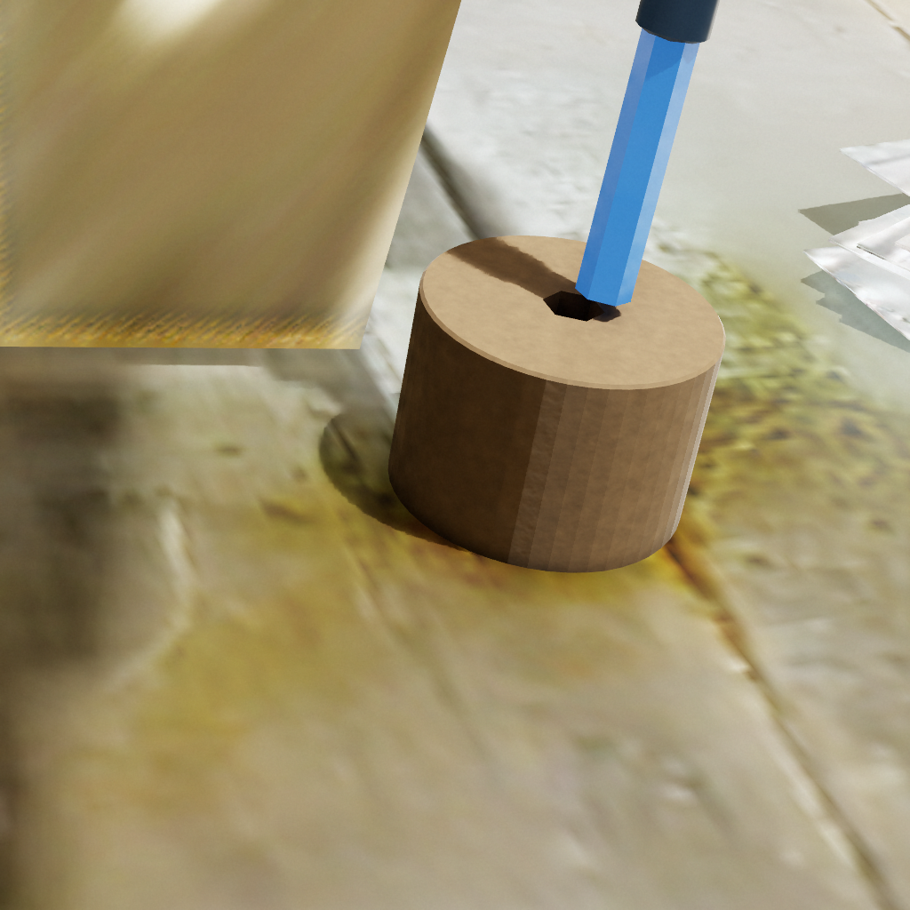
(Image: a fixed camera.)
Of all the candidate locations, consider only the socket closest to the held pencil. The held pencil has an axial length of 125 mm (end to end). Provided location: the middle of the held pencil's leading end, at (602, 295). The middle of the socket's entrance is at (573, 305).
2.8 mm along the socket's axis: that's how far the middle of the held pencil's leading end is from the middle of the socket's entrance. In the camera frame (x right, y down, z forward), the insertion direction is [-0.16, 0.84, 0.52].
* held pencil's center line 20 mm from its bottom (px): (632, 180)
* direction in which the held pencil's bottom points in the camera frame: [-0.22, 0.89, 0.39]
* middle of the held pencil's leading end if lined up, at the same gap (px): (577, 290)
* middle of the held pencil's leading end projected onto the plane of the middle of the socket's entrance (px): (599, 310)

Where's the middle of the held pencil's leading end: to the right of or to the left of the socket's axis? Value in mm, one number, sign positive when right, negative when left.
4.3

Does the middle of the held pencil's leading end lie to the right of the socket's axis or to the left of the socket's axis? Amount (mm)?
4.3 mm right

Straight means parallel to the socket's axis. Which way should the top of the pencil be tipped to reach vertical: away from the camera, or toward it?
toward

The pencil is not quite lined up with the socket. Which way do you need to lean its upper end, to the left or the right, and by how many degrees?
To the left, 2.0°

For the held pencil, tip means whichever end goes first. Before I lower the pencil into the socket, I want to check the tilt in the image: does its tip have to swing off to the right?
Yes
